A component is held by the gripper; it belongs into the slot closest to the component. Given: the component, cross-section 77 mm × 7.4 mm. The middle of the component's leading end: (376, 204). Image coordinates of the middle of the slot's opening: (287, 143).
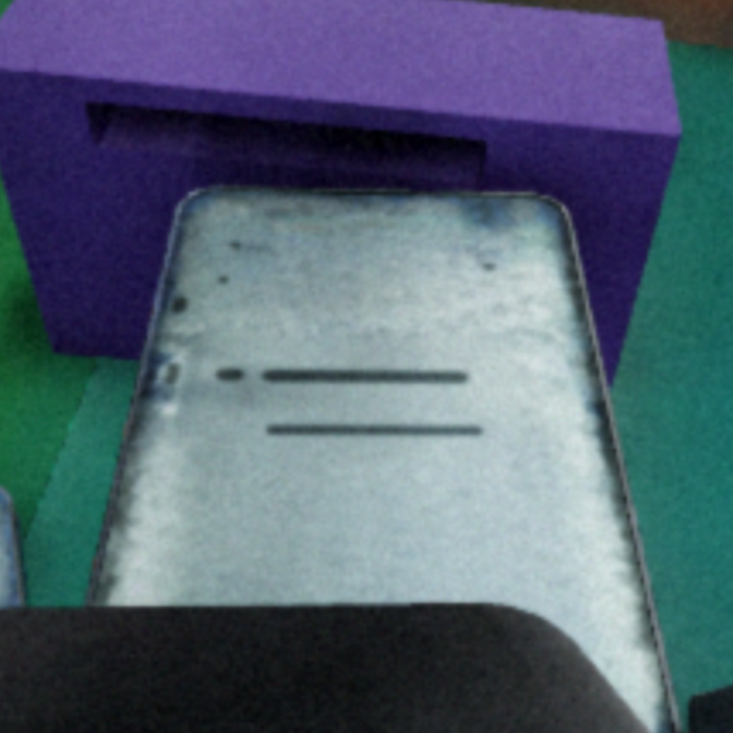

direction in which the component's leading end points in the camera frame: [-0.04, -0.75, 0.66]
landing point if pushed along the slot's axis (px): (379, 184)

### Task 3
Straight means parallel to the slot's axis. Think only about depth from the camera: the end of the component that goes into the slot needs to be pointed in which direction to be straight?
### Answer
Toward the camera

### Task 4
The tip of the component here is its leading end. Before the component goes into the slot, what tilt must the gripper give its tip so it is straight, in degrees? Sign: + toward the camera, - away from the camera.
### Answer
+2°

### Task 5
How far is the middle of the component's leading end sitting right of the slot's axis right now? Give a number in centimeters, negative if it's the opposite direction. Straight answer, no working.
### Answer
1.99

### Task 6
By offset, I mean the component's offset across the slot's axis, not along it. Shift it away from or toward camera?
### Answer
Toward

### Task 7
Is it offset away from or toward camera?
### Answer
Away

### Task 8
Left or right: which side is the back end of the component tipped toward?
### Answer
Right

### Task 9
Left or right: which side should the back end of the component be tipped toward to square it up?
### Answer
Left
